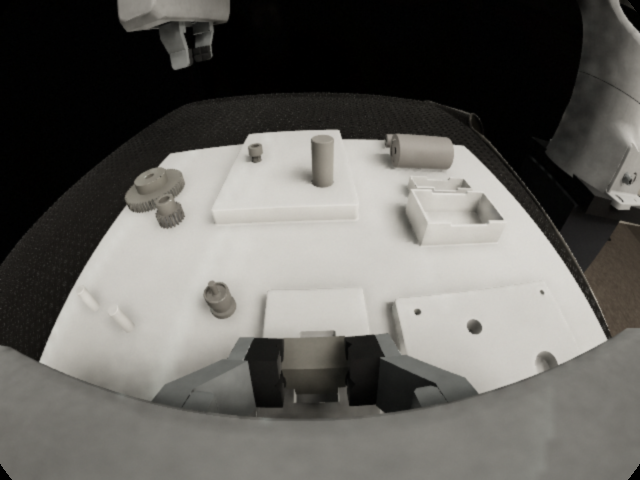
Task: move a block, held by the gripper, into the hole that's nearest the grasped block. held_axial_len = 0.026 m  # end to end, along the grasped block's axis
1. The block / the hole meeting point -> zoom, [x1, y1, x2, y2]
[260, 330, 360, 430]
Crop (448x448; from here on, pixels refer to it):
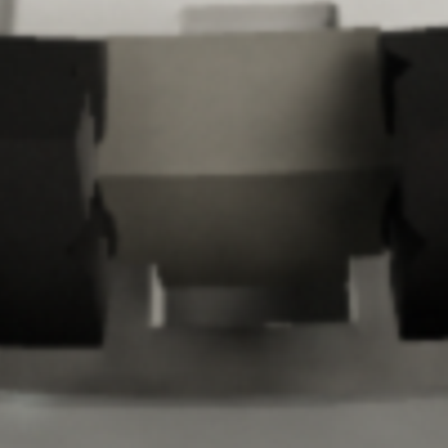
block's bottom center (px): x=253, y=246
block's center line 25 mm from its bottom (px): x=243, y=106
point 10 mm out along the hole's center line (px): x=250, y=245
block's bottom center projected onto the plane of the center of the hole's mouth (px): x=254, y=258
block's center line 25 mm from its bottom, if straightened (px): x=244, y=152

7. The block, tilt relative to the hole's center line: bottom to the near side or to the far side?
near side

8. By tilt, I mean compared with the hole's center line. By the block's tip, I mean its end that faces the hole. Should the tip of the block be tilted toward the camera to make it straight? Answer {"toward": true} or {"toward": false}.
{"toward": false}

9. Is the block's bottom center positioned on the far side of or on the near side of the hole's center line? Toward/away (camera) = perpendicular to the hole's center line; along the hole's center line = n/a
far side

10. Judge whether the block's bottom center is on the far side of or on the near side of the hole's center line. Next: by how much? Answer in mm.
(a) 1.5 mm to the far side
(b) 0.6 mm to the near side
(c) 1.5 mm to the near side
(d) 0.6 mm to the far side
a
